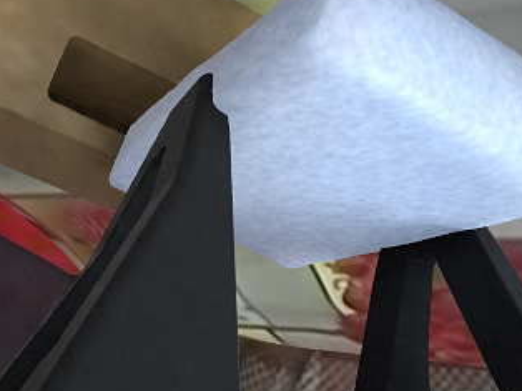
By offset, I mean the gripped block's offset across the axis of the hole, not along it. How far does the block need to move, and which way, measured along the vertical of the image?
20 mm toward the top
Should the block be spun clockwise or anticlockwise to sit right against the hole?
anticlockwise
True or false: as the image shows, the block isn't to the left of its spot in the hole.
True
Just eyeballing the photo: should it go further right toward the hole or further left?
It should go further left.
